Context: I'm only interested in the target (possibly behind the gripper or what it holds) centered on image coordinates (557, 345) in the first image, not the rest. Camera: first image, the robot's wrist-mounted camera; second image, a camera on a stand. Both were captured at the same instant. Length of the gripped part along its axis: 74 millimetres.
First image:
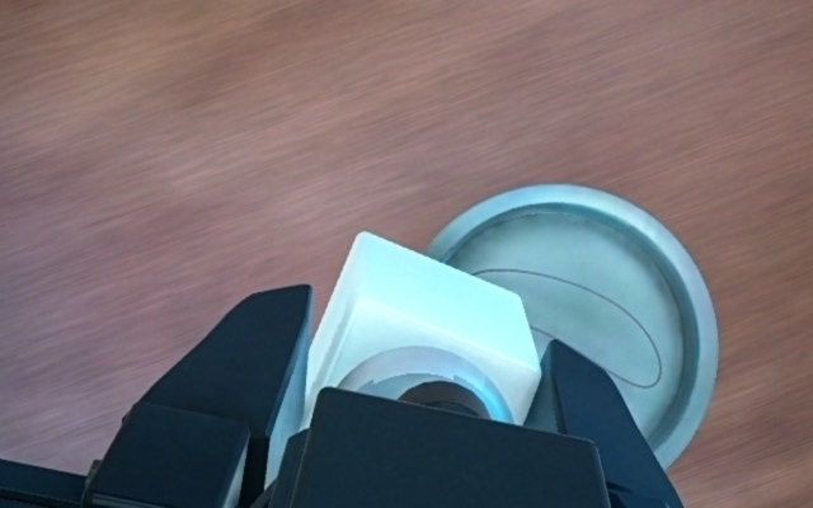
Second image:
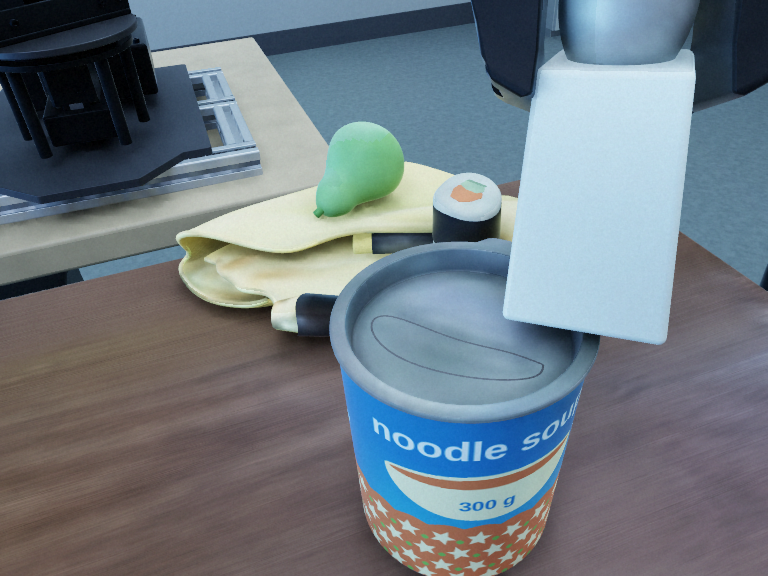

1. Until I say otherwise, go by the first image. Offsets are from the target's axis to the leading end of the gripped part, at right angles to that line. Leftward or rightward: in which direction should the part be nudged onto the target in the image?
Rightward
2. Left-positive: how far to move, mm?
-31.0 mm
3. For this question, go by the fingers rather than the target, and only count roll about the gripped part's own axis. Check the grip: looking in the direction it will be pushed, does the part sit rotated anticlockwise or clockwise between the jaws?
It sits rotated clockwise between the jaws.
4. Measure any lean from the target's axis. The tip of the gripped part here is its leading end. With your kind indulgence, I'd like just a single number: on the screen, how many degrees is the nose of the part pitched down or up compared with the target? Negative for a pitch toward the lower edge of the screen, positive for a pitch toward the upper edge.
+10°
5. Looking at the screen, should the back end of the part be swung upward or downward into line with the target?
upward
